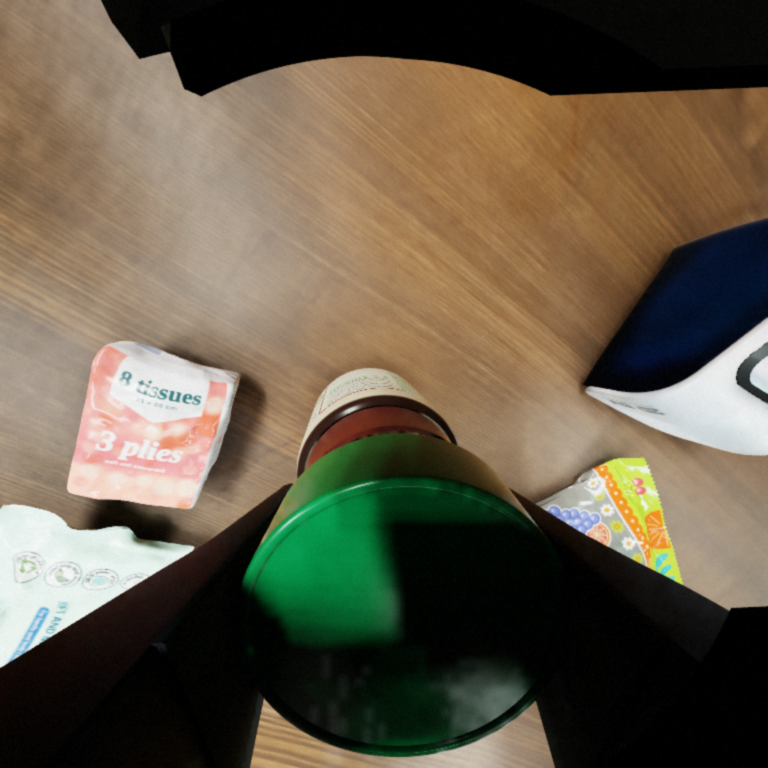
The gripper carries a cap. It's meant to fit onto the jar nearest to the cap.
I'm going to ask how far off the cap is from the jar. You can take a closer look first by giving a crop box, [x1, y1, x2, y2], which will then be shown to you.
[190, 300, 580, 690]
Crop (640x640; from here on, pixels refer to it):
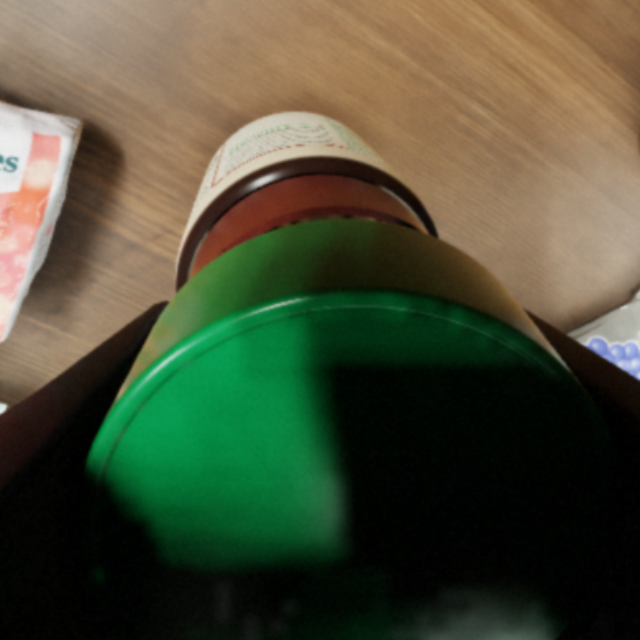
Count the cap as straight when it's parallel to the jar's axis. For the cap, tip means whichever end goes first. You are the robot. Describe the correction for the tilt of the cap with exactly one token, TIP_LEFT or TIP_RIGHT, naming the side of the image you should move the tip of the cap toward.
TIP_LEFT
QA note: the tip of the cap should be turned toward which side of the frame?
Left
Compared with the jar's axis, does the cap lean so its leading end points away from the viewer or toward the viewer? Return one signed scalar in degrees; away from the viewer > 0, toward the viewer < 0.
5
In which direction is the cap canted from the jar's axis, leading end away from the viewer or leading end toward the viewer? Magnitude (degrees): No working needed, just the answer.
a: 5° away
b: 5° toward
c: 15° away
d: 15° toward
a
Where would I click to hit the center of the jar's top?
(328, 343)
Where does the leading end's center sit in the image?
(342, 414)
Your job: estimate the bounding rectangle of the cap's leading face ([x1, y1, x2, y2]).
[135, 219, 547, 580]
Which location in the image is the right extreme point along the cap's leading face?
(545, 373)
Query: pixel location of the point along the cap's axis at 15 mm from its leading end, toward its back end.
(349, 503)
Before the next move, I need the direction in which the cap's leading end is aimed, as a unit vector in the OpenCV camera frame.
[-0.02, -0.18, 0.98]
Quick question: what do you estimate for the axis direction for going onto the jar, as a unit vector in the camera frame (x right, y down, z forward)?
[-0.14, -0.24, 0.96]
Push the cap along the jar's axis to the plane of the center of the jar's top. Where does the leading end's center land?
(325, 342)
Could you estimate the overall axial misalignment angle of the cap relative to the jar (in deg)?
8
